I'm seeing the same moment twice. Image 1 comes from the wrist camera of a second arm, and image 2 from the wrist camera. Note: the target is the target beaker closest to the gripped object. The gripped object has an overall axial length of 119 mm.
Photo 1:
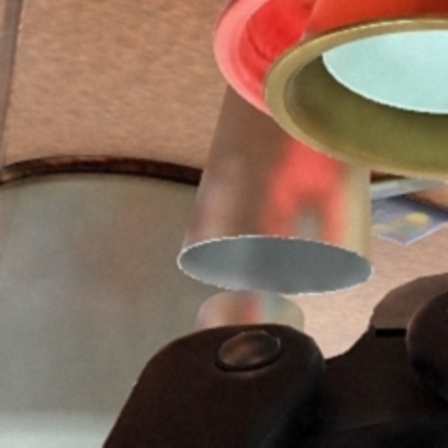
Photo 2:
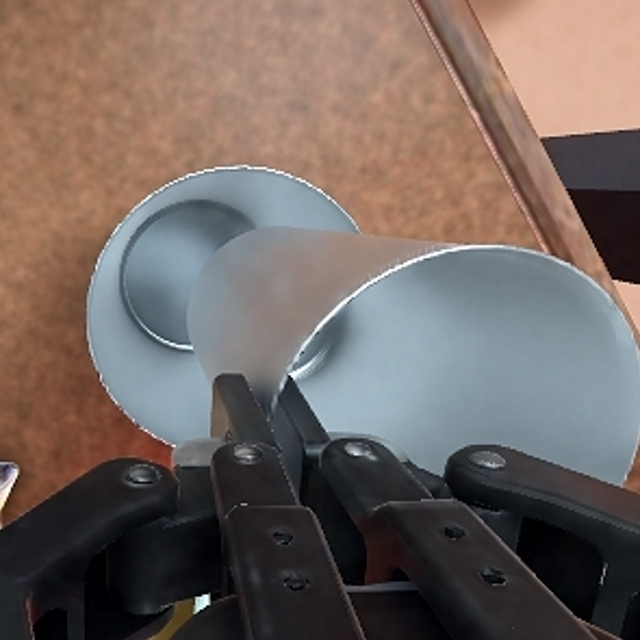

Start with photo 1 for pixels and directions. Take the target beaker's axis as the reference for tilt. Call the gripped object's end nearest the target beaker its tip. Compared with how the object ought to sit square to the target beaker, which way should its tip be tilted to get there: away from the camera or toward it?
Toward it

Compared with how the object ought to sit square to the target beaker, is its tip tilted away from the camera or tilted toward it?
Away from the camera

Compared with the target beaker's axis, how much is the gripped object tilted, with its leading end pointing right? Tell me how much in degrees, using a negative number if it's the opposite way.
2

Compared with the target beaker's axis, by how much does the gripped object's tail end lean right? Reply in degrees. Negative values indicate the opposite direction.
-2

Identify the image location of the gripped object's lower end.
x=254, y=308

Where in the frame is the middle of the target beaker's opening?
x=277, y=267

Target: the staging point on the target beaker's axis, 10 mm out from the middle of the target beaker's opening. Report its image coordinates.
x=275, y=283

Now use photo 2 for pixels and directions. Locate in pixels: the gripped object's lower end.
x=267, y=310

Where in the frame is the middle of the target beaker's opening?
x=233, y=318

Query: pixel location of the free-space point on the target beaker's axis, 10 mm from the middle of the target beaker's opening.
x=238, y=322

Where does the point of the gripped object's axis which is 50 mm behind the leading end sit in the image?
x=323, y=349

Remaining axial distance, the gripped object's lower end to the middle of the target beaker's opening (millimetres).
25.6 mm

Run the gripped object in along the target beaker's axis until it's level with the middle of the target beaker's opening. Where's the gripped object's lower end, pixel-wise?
x=253, y=299

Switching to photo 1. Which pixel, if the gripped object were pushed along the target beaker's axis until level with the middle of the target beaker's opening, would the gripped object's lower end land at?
x=259, y=266

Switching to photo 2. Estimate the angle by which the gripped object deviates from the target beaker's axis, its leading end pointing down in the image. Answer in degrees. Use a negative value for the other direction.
-4
